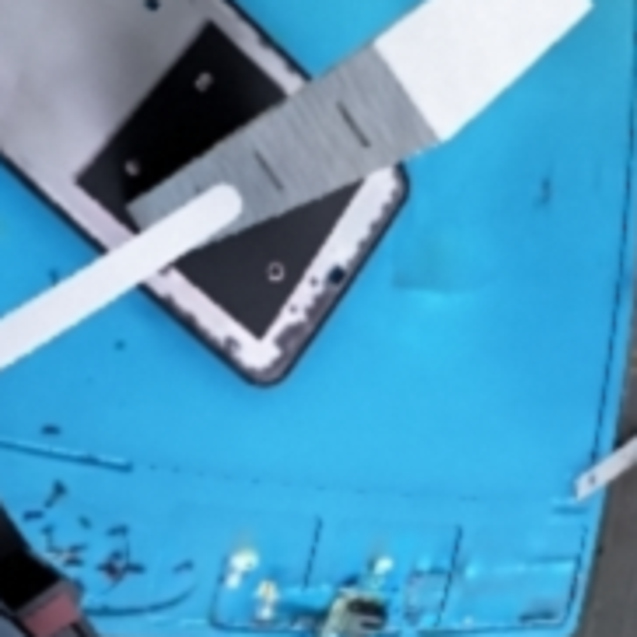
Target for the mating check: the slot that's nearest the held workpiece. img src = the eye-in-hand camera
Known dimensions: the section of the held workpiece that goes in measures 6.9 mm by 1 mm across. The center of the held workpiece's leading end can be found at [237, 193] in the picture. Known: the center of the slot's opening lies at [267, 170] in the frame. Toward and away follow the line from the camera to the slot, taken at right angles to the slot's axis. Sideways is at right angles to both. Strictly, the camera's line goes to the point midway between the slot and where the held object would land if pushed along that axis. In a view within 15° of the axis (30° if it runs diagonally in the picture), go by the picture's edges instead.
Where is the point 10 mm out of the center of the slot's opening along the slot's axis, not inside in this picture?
[224, 201]

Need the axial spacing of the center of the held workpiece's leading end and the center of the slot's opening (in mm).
6 mm

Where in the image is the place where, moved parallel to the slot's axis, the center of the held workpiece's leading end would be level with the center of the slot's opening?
[261, 176]

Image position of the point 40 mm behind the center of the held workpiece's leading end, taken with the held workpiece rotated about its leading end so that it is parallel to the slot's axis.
[46, 324]

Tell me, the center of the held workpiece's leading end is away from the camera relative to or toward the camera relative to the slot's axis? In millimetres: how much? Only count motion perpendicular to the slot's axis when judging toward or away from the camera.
away, 3 mm

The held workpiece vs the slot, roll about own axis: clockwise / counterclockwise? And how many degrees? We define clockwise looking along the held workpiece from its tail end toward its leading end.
Unclear from this view: probably between 41° clockwise and 0°. I'd look again from closer, or from another side.

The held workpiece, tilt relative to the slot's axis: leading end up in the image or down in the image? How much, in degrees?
down, 2°
